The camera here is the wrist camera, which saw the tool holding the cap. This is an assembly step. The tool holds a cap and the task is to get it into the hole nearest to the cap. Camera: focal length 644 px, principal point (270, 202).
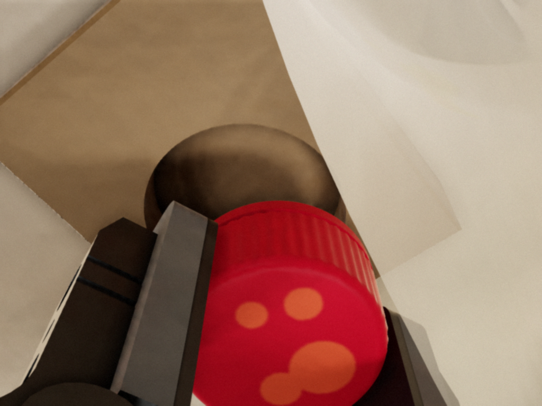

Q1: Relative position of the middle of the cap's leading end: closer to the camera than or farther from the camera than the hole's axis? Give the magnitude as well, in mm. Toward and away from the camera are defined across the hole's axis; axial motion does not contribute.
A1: 6.3 mm farther

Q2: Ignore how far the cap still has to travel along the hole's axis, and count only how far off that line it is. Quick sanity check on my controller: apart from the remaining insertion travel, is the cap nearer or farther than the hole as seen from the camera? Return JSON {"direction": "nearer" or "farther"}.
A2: {"direction": "farther"}

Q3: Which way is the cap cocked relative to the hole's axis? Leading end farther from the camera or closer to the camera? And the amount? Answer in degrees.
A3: 4° farther

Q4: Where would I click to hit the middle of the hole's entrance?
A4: (244, 216)

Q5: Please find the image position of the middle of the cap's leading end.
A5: (276, 285)

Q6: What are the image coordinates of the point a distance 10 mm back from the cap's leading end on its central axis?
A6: (278, 326)

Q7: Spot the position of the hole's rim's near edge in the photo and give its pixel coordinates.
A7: (247, 123)

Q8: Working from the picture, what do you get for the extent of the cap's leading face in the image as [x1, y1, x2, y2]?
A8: [180, 200, 372, 361]

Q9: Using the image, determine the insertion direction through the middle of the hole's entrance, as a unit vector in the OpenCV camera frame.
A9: [0.01, -0.50, 0.86]

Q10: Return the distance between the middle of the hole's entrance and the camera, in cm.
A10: 10.4 cm

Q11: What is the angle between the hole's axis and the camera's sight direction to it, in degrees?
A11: 32

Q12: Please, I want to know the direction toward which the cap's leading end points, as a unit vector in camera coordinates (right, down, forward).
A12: [-0.02, -0.44, 0.90]

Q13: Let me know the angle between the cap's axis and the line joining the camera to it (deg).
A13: 34

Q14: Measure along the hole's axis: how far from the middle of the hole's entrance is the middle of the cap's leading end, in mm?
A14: 9.6 mm

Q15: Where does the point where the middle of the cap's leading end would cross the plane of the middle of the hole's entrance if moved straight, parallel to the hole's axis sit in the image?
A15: (276, 250)
